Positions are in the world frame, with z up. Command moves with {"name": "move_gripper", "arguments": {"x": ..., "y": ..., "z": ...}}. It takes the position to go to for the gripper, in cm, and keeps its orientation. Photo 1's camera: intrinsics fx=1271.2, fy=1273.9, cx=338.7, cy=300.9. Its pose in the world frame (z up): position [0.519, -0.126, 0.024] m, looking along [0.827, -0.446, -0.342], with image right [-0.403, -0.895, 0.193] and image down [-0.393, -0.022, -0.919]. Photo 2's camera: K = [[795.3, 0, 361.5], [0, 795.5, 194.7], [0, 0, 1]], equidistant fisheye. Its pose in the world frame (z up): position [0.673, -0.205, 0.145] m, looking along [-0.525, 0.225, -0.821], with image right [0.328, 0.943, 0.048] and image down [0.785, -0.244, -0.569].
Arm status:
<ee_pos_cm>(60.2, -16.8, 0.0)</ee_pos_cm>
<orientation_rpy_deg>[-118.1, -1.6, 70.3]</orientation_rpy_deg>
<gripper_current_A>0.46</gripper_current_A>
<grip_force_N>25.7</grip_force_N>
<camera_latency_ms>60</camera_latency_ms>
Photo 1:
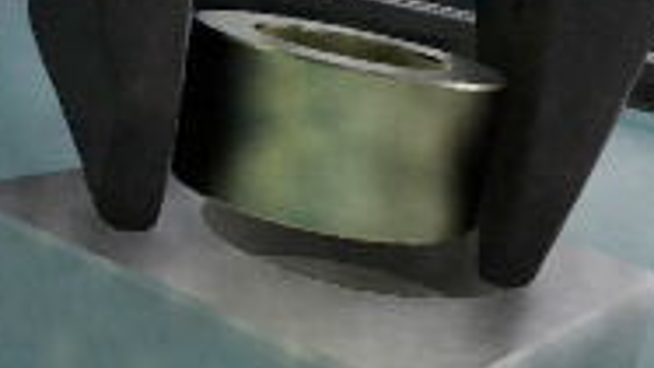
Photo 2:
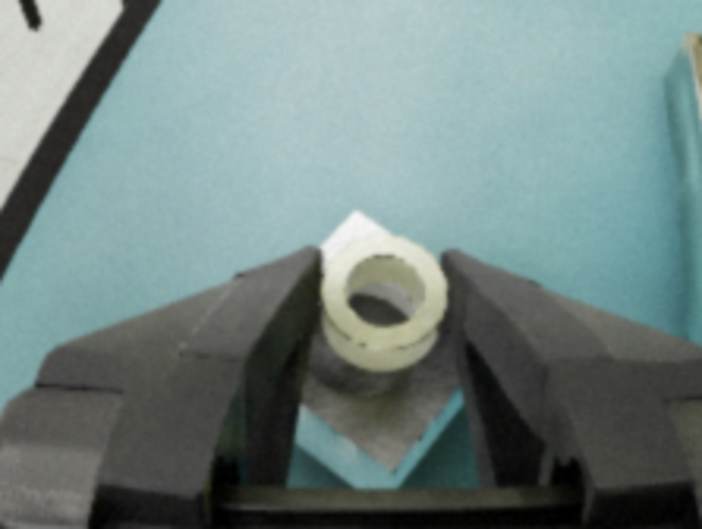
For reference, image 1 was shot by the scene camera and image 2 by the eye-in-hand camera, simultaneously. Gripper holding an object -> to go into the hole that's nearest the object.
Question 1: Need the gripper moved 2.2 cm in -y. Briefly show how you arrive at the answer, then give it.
Now at (60.2, -16.8, 0.0)
Move by (0.0, -2.2, 0.0)
x: 60.2 + 0.0 = 60.2
y: -16.8 - 2.2 = -19.0
z: 0.0 + 0.0 = 0.0
So: {"name": "move_gripper", "arguments": {"x": 60.2, "y": -19.0, "z": 0.0}}
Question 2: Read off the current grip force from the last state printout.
25.7 N
